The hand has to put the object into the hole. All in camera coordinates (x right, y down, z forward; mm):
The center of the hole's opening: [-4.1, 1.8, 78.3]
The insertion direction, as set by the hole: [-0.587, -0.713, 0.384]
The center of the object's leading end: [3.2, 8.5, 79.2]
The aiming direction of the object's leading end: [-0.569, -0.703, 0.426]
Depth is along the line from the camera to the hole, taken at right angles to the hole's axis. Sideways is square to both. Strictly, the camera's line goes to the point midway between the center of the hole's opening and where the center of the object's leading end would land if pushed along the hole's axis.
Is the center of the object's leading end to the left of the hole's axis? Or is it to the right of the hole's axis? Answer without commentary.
right
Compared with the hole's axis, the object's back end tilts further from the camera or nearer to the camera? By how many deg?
3° nearer
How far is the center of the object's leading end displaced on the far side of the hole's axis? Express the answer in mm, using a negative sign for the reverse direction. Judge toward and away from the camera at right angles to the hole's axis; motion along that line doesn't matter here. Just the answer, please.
4
